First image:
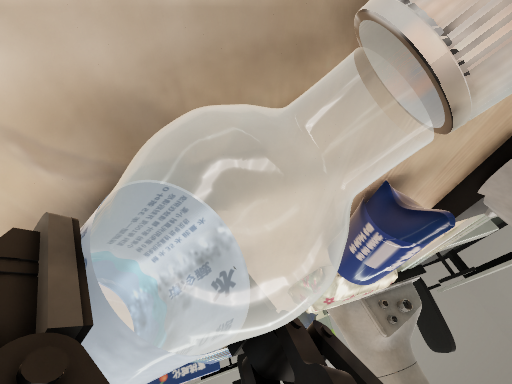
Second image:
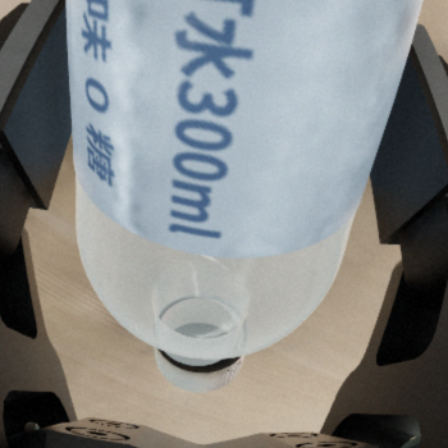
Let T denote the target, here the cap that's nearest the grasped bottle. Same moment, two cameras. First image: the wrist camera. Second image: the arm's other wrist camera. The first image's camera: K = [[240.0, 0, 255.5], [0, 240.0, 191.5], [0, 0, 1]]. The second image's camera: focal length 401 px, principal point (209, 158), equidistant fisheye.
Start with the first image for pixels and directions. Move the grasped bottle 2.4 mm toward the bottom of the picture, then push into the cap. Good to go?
No. That move goes the wrong way. Tilt the grasped bottle's tail end 3 deg away from the viewer, pivoting on its leading end. Shift the grasped bottle 2.4 mm toward the top of the picture. Then slide it straight in.
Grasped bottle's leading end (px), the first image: (390, 97)
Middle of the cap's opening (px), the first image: (398, 77)
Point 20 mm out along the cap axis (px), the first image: (320, 137)
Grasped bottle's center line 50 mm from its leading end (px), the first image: (230, 220)
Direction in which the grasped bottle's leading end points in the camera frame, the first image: [0.74, -0.58, -0.34]
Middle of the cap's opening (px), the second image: (201, 330)
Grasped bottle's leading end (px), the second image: (196, 329)
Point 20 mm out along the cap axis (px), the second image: (203, 293)
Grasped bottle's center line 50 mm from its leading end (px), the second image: (212, 216)
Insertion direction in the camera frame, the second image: [-0.06, 0.84, 0.54]
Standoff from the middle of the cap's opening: 3.3 mm
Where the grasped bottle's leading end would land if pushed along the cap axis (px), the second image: (196, 335)
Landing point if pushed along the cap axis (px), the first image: (405, 86)
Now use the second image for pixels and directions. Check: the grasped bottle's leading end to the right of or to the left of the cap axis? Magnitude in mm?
Left, 1.5 mm
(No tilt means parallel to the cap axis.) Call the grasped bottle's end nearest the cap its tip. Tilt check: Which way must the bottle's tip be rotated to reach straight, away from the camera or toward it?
The tip must be rotated 3° toward the camera.
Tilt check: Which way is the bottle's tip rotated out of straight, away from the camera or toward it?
The tip is rotated 3° away from the camera.
